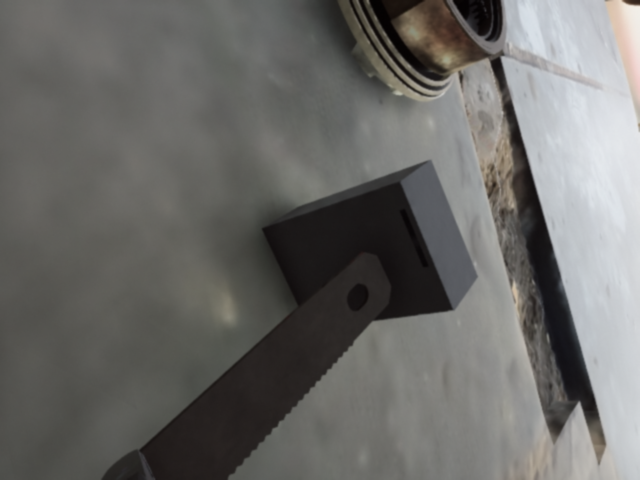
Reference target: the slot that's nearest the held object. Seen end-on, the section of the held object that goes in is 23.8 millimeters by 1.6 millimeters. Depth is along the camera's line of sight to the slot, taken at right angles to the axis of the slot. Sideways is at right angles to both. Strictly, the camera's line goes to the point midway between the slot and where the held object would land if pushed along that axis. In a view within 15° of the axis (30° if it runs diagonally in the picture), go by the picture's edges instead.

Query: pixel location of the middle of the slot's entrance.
(414, 238)
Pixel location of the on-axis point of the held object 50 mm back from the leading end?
(296, 356)
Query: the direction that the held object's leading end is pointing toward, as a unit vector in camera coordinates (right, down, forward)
[0.63, -0.51, 0.58]
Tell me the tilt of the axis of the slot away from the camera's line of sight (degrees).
33.7 degrees
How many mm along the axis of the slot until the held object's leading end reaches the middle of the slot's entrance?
13.8 mm
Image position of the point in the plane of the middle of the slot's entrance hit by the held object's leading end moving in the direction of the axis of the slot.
(398, 256)
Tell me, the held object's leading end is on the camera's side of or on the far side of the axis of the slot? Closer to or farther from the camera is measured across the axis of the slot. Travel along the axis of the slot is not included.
Far side
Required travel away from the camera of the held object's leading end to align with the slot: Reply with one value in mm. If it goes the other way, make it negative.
-11.3
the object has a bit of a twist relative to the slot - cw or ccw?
cw
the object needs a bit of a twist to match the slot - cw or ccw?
ccw
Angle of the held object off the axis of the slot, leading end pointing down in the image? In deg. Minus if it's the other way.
-0.6
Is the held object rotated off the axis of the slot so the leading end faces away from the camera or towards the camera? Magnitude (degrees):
Towards, 12.5 degrees
